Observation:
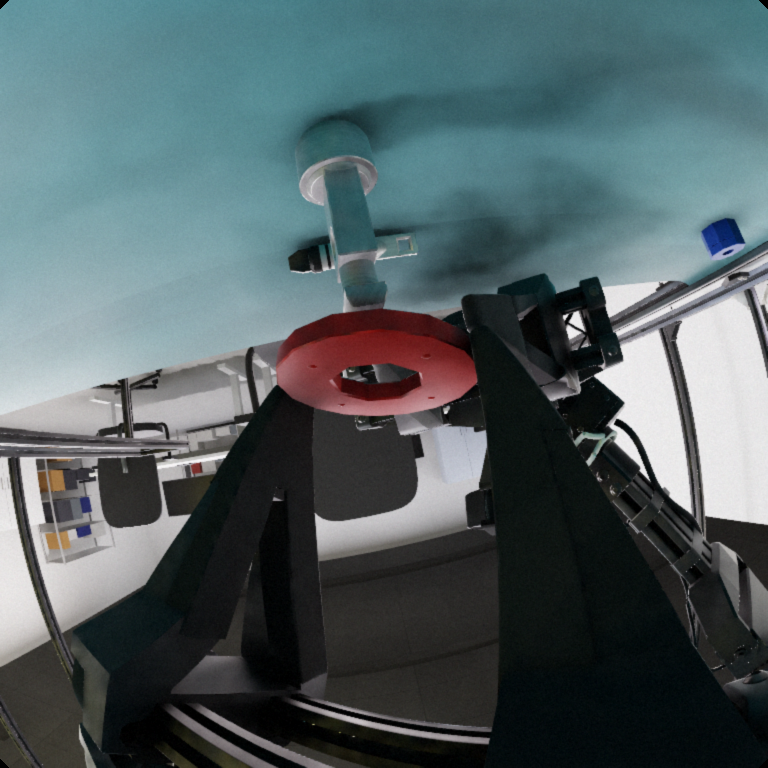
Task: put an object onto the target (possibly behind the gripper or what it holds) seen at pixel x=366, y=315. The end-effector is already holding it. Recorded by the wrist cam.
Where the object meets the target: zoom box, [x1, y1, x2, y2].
[280, 180, 580, 480]
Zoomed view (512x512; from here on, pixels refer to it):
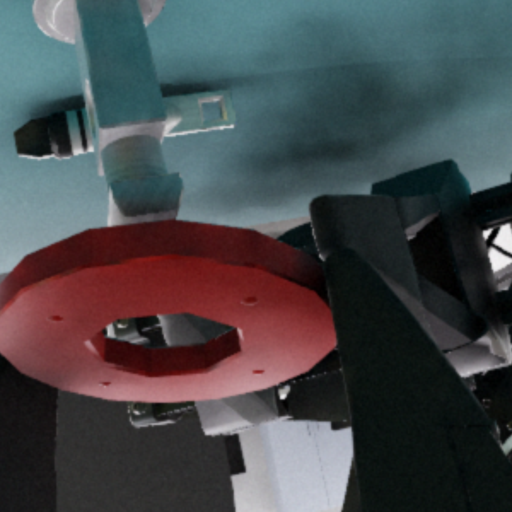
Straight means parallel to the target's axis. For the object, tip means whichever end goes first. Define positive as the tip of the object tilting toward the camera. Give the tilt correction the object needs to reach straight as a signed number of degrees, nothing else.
15.1
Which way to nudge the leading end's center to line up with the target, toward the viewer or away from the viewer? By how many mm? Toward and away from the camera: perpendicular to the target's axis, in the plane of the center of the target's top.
away, 0.3 mm
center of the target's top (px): (147, 230)
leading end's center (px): (166, 314)
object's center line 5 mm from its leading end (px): (166, 350)
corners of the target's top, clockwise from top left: (122, 216), (183, 207), (169, 243), (116, 251)
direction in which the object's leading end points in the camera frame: [-0.02, -0.92, 0.39]
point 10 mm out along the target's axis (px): (162, 302)
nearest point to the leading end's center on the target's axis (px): (165, 315)
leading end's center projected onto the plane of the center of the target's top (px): (148, 229)
